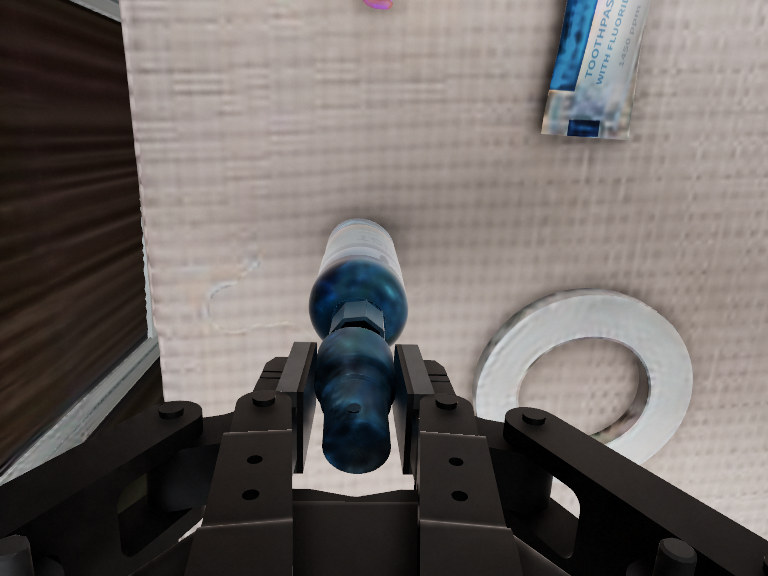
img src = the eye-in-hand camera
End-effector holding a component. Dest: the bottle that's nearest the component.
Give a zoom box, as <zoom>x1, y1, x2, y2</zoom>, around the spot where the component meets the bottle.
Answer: <zoom>230, 260, 460, 490</zoom>
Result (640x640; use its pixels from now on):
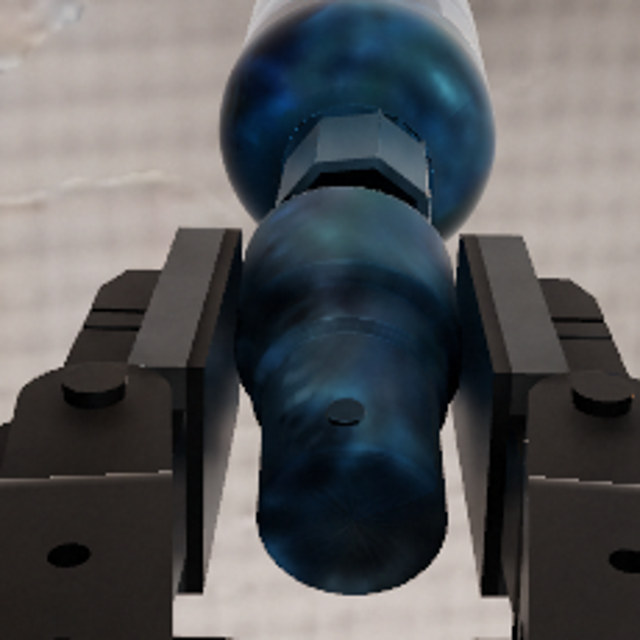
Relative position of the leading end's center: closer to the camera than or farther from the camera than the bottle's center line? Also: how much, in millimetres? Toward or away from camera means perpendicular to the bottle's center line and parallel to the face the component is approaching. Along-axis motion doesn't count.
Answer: Farther, 5 mm
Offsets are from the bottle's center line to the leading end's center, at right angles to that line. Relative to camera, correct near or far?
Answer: Near
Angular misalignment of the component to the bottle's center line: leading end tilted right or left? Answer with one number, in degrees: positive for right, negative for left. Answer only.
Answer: -1
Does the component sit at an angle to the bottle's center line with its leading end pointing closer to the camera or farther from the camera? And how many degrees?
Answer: Closer, 8 degrees
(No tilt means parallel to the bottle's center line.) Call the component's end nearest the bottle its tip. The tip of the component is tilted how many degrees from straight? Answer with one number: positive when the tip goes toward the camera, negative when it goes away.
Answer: +8°
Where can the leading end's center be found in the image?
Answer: [348, 274]
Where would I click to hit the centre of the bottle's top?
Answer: [354, 232]
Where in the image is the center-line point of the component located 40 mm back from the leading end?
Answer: [341, 510]
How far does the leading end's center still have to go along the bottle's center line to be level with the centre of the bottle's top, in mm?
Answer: 2 mm
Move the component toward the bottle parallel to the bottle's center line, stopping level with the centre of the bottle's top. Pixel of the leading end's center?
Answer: [349, 268]
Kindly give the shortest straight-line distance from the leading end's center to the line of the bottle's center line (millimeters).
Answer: 5 mm
